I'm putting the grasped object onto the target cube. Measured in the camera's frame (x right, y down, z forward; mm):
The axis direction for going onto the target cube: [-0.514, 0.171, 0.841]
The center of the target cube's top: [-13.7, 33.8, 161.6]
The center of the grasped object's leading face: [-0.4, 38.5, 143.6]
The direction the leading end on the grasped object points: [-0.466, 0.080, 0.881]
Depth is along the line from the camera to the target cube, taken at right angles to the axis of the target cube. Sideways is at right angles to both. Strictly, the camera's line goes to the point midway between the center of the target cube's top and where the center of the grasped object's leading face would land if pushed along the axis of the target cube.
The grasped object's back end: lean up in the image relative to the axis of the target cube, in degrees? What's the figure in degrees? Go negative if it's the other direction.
-5.8
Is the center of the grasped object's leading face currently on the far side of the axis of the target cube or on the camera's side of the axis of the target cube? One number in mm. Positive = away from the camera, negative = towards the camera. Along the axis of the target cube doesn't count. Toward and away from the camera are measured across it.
3.3
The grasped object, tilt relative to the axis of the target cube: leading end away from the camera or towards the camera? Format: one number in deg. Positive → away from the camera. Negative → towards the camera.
2.6
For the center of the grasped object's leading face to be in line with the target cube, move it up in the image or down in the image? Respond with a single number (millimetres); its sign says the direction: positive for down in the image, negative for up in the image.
-8.0
